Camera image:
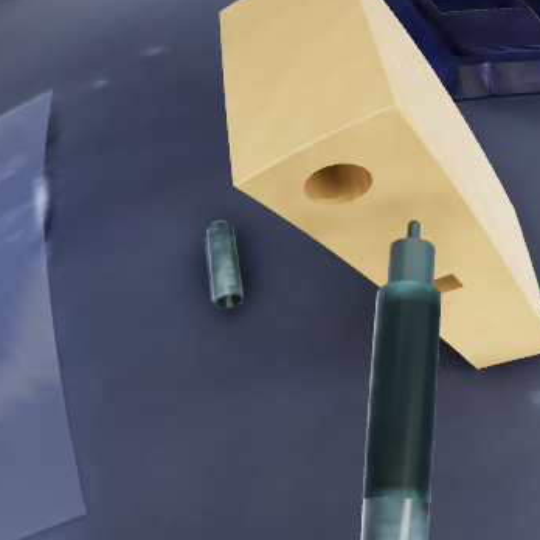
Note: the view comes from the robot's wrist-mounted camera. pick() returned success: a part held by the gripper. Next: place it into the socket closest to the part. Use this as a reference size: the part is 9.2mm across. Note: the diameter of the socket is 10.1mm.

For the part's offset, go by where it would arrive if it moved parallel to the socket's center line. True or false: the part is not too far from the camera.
False
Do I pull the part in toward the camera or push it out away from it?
Pull it in toward the camera, 5.7 mm.
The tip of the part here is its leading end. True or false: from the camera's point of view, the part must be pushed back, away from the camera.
False
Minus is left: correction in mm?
-9.6 mm
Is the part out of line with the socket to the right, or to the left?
right
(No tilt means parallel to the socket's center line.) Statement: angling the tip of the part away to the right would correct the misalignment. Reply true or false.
false
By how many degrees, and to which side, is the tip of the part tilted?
14° to the right
